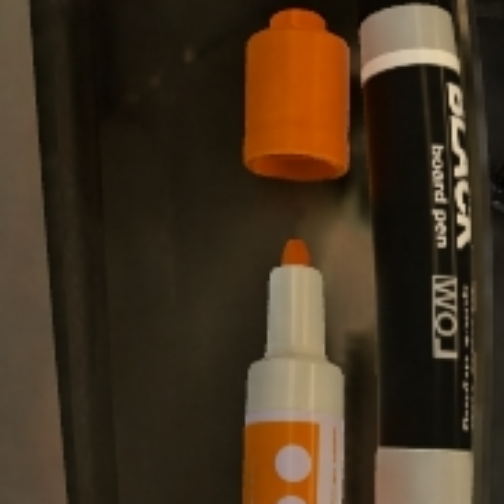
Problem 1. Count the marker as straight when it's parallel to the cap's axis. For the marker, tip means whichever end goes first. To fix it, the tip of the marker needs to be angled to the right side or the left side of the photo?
It needs to be angled to the right side.

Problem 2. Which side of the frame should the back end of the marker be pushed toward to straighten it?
Left

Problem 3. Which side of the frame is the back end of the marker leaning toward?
Right

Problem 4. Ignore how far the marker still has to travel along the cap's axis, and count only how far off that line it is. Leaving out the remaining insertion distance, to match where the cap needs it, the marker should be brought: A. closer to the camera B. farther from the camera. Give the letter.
A

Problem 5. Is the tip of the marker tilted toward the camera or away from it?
away

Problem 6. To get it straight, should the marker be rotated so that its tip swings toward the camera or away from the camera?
Toward the camera
